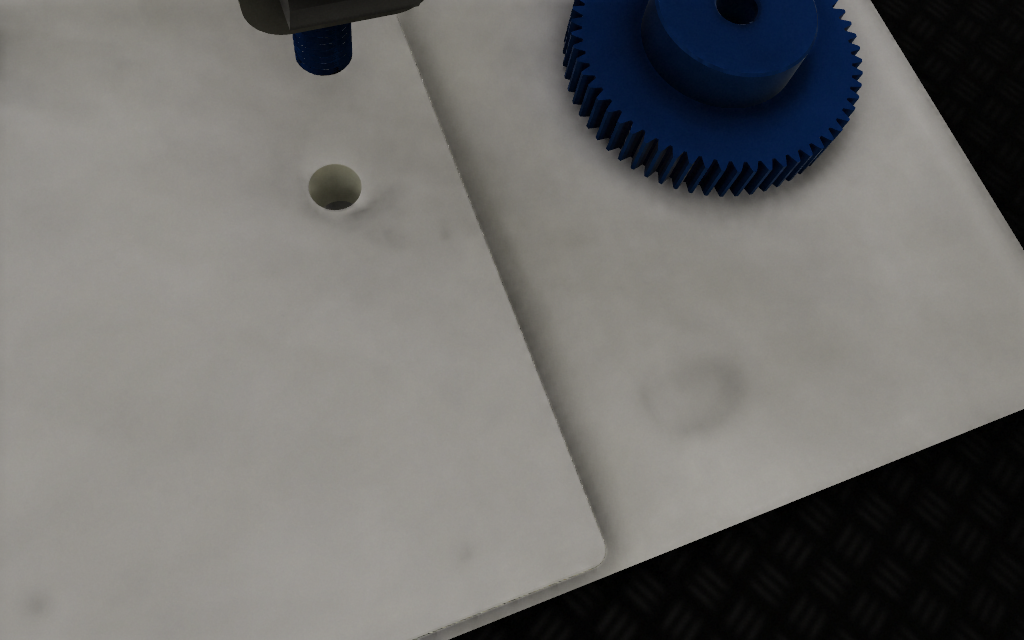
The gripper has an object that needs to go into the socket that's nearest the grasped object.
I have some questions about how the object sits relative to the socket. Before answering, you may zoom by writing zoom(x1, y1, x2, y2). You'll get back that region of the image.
zoom(200, 0, 510, 310)
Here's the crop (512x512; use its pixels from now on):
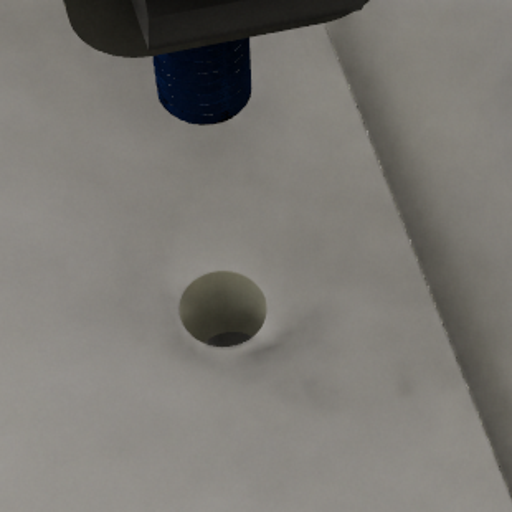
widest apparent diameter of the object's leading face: 95 px
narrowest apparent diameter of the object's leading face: 75 px
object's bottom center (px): (204, 88)
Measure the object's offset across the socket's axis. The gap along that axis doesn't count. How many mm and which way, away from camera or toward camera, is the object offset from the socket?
3 mm away from the camera.
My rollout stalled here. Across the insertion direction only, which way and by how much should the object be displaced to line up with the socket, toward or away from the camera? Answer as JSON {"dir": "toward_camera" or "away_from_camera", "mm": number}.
{"dir": "toward_camera", "mm": 3}
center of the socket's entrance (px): (223, 307)
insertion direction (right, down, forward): [-0.12, 0.35, 0.93]
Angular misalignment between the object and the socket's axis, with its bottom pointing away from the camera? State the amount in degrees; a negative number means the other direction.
-1
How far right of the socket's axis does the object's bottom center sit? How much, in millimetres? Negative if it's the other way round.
1
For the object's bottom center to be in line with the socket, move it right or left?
left
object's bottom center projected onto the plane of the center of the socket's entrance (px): (233, 282)
